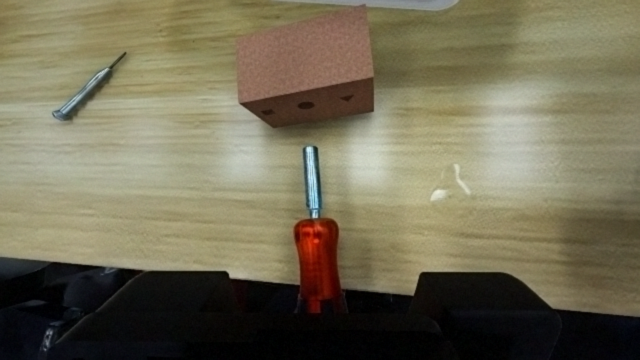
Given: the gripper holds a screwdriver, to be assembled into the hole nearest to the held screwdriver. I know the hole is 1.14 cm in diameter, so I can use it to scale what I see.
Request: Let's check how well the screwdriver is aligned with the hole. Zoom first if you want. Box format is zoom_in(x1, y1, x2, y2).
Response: zoom_in(230, 70, 380, 220)
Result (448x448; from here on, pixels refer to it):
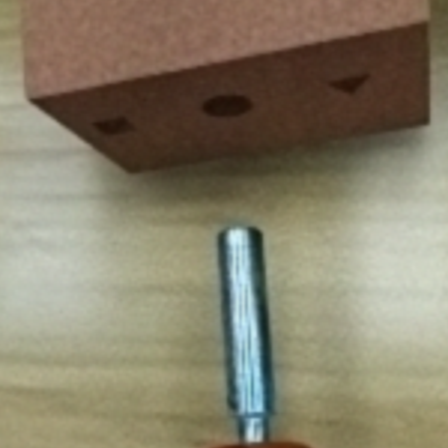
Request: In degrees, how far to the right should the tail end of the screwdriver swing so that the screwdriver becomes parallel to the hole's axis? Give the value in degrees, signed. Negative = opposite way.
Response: 0
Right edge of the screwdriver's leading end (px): (262, 232)
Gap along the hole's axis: 28.2 mm
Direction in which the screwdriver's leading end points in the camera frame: [-0.08, -0.98, 0.19]
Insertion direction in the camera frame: [-0.08, -0.99, 0.11]
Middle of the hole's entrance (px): (227, 106)
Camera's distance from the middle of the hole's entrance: 16.3 cm
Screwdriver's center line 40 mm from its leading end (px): (252, 414)
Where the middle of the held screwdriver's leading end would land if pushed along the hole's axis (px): (229, 112)
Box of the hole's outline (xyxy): [201, 94, 253, 117]
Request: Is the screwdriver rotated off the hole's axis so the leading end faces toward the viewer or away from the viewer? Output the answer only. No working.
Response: Away
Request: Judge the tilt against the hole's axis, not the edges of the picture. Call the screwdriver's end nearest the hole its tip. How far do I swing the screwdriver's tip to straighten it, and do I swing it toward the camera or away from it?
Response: 5°, toward the camera
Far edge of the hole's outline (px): (228, 117)
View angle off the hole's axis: 66 degrees
